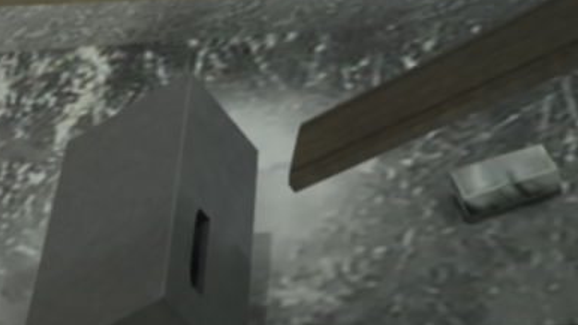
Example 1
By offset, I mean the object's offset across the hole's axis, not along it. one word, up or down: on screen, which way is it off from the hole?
up

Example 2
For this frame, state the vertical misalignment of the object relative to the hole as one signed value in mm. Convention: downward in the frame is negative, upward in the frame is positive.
+5.8 mm

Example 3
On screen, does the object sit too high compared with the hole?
Yes

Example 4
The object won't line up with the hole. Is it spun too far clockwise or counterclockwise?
It's spun 6° too far clockwise.

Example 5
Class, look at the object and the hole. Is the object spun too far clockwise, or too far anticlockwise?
clockwise

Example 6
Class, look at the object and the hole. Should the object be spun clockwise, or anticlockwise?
anticlockwise

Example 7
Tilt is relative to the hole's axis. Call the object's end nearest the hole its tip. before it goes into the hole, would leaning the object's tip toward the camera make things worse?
no

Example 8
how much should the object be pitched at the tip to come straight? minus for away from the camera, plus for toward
+2°

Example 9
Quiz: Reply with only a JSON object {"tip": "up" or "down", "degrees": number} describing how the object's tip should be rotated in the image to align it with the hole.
{"tip": "down", "degrees": 2}
